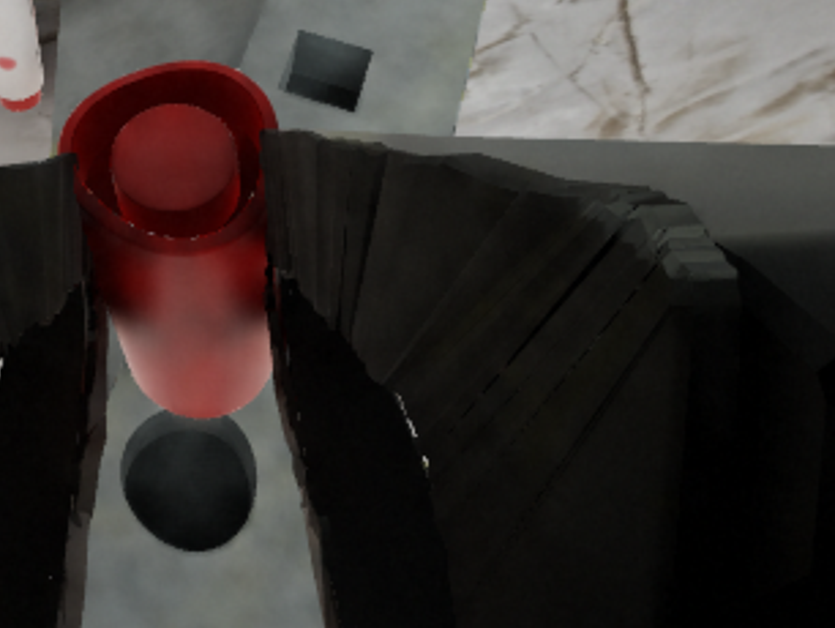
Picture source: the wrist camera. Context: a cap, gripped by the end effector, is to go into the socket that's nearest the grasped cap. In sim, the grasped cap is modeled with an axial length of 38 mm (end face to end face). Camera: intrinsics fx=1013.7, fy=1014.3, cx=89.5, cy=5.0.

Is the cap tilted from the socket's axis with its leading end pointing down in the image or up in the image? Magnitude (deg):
Down, 4°
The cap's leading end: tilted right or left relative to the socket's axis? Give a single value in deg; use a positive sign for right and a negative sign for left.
4
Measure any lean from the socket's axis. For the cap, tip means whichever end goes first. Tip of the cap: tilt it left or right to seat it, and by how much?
Left by 4°
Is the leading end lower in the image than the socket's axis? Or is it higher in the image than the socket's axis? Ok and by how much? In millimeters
Lower, 0.4 mm
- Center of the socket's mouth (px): (189, 474)
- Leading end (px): (200, 342)
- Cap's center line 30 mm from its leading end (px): (179, 197)
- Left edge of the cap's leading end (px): (125, 345)
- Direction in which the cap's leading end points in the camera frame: [0.14, 0.64, 0.75]
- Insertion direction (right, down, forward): [0.06, 0.59, 0.80]
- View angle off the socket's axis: 12°
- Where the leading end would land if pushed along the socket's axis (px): (190, 477)
